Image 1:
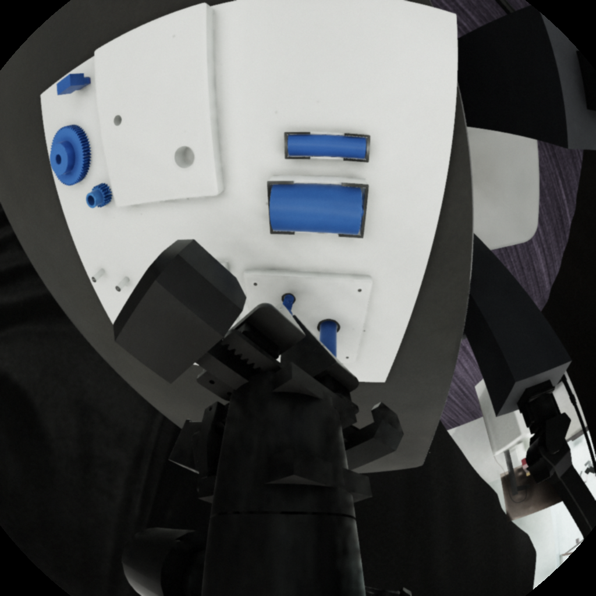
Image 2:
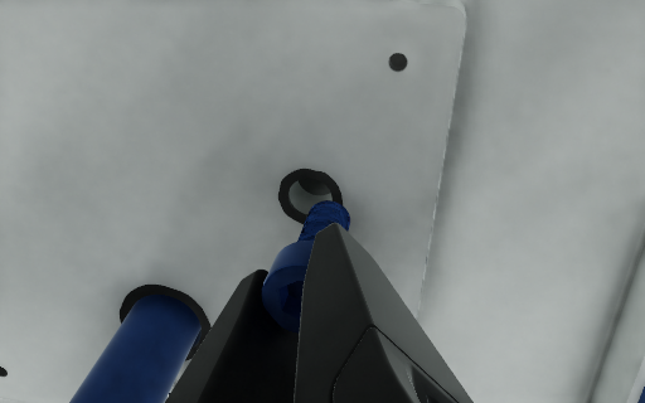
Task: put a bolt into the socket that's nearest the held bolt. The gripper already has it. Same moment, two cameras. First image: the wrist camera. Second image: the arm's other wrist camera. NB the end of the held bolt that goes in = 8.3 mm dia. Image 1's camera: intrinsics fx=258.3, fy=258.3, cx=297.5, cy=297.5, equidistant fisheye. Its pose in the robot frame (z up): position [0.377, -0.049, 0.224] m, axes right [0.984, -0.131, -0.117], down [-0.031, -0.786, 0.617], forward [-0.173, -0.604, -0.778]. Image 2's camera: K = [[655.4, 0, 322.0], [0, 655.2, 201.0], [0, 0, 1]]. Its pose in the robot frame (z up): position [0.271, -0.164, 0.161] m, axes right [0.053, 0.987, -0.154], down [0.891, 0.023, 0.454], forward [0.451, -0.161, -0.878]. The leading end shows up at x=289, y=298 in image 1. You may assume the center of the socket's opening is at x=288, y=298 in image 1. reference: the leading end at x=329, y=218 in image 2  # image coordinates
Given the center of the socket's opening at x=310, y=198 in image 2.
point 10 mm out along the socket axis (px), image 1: x=286, y=306
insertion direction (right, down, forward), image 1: [0.12, -0.62, 0.78]
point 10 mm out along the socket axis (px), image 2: x=300, y=222
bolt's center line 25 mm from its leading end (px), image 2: x=305, y=289
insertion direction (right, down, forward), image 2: [0.15, -0.45, 0.88]
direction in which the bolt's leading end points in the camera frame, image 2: [0.16, -0.43, 0.89]
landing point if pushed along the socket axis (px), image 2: x=332, y=207
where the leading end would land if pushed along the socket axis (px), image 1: x=290, y=294

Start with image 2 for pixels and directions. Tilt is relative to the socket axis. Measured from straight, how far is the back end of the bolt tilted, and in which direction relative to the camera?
2°, toward the camera

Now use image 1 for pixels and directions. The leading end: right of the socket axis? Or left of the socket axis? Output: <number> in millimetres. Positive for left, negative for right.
-0.5

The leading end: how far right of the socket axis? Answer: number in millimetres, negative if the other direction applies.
0.5
